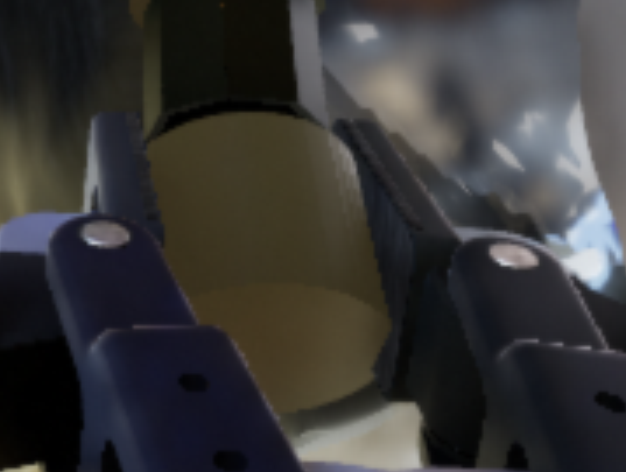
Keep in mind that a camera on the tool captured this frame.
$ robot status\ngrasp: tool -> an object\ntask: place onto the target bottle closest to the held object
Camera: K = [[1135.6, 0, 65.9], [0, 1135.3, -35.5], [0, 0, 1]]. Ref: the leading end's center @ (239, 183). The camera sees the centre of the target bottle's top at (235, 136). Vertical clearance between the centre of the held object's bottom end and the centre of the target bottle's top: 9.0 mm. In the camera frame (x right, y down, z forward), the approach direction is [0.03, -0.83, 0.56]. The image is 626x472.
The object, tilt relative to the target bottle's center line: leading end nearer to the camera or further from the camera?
further
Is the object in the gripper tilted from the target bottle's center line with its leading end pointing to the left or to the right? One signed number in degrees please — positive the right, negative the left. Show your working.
Leading end at (239, 183)
20 mm back along its center line: (256, 313)
If it were straight, that would be at (247, 328)
The difference has a component of 9.1 px to the right
At about 7.95 px/mm, that's 9.1 / 7.95 = 1.1 mm
Its rear end leans asin(1.1 / 20) = 3° that way, so its leading end points to the left
So: -3
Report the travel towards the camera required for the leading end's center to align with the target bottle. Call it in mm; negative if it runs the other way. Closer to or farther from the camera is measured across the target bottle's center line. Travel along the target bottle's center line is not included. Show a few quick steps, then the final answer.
Leading end at (239, 183), target bottle at (235, 136)
Gap along the axis ≈ 9.0 mm
Pushed straight on, it lands at (235, 124)
Its miss has a component of 12.2 px nearer to the camera
Scale that way ≈ 3.05 px/mm
Offset = 12.2 / 3.05 = 4.0 mm
So: -4.0
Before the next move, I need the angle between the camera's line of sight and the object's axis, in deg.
54°
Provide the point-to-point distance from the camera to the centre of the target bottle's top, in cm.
16.9 cm
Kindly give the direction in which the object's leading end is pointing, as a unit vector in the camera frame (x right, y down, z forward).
[0.00, -0.68, 0.73]
